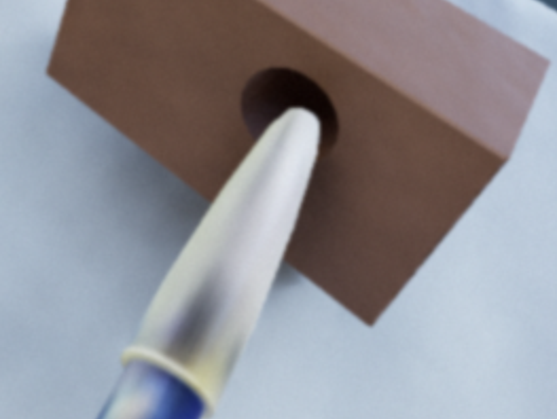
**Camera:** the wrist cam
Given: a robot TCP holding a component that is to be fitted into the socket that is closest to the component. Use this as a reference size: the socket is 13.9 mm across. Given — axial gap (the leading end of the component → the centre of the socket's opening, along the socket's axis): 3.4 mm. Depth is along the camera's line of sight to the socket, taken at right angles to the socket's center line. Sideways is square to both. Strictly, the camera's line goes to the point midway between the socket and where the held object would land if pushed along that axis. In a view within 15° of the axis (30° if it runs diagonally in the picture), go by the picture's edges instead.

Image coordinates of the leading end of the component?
(303, 118)

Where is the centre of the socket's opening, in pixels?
(287, 116)

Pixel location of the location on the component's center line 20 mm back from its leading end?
(237, 247)

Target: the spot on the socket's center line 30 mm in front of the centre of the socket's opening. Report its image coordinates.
(159, 245)

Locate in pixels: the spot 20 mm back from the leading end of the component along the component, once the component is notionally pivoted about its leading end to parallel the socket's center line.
(224, 201)

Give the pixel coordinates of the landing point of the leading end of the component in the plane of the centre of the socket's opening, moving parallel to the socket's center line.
(314, 106)

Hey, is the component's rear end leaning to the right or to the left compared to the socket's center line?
Right

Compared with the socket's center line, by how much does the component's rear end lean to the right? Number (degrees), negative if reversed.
+12

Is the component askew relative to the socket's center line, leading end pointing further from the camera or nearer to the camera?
Nearer

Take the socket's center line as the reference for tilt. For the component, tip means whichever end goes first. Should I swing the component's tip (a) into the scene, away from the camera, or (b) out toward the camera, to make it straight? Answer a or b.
a

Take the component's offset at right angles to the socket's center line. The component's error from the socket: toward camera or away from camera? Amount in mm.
Toward camera, 4 mm.

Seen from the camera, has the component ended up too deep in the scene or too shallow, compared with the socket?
Too shallow

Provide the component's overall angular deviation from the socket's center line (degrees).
18
